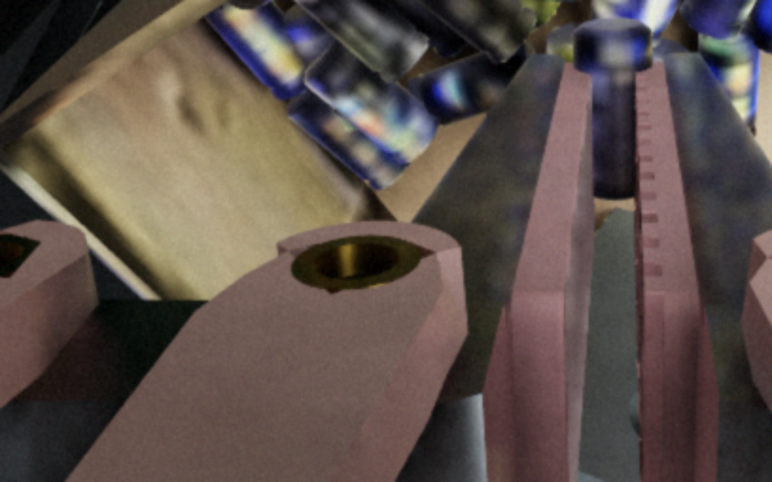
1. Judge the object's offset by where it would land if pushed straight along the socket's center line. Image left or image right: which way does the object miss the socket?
Image left
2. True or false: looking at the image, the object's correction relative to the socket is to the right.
True
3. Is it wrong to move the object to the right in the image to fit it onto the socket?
No
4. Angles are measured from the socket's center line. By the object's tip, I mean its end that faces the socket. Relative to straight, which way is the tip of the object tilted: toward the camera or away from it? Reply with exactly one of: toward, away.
toward
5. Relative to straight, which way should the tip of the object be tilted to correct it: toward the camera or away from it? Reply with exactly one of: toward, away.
away
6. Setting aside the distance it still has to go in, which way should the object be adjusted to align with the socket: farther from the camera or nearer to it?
Nearer
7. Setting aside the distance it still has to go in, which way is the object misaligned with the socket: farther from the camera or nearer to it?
Farther
